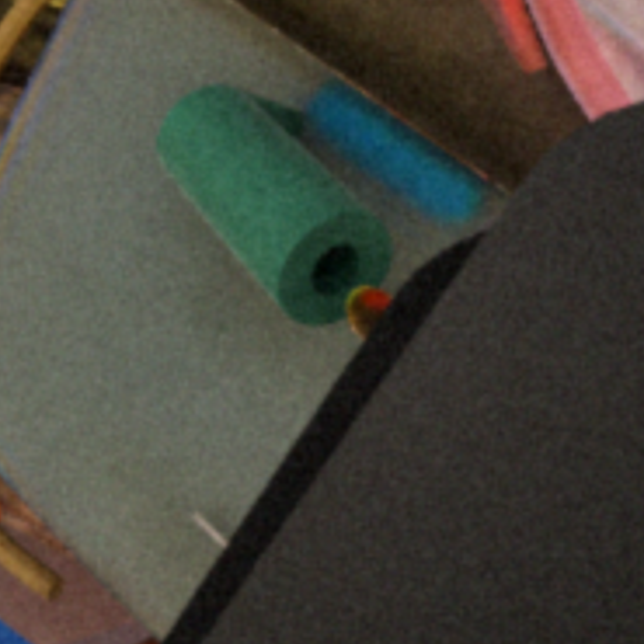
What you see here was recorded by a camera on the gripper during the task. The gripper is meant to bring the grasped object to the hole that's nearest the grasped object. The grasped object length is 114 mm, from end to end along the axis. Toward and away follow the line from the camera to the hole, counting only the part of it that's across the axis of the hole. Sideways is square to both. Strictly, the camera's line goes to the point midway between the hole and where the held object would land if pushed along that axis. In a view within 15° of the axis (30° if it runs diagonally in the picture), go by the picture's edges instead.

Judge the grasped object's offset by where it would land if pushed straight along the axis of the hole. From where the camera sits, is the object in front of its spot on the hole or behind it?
behind
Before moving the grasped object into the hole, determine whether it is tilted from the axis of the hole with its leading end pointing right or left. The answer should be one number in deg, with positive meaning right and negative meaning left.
1
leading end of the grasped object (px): [360, 299]
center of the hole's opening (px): [336, 270]
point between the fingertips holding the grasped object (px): [604, 559]
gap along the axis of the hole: 4 mm
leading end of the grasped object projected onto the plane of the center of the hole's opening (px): [347, 286]
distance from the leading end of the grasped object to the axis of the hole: 5 mm
